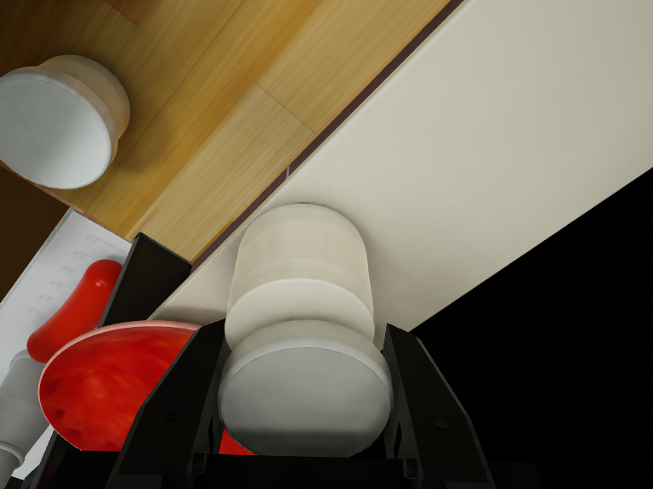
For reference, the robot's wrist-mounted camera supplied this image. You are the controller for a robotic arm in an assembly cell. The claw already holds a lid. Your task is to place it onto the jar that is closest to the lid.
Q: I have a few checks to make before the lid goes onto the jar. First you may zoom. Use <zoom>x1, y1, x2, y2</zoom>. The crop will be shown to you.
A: <zoom>140, 169, 460, 489</zoom>
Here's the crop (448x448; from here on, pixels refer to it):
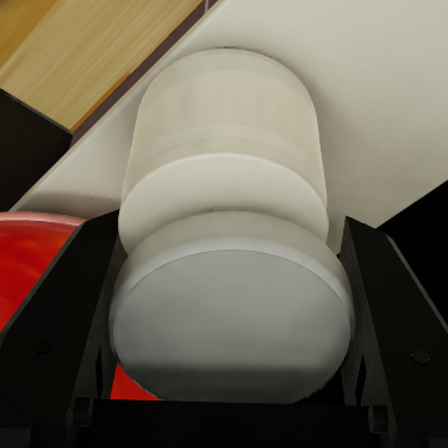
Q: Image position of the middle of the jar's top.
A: [223, 233]
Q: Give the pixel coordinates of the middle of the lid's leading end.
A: [233, 302]
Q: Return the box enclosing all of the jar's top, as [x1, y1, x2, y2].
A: [119, 155, 329, 298]
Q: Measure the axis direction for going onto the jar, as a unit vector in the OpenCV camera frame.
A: [-0.02, -0.60, 0.80]
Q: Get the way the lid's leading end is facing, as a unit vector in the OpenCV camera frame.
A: [-0.02, -0.49, 0.87]
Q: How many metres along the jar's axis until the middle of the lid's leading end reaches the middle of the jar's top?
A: 0.0060 m
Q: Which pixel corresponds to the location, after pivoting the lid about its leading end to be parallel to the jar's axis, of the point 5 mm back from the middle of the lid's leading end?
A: [232, 325]
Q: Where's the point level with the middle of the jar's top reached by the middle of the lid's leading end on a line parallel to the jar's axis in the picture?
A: [233, 277]
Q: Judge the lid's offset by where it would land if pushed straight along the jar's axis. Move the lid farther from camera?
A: No
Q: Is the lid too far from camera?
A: Yes
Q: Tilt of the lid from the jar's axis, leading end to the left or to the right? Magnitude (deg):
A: 0°
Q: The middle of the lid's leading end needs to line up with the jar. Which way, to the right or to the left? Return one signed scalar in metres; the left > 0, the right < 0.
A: 0.0021
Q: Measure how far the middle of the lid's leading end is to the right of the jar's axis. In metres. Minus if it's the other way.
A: 0.0021
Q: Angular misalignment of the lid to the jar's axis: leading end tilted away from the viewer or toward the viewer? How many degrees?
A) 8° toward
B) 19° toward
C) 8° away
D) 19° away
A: C
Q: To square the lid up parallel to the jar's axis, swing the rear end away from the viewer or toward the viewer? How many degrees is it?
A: 8° away
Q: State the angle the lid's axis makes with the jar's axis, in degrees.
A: 8
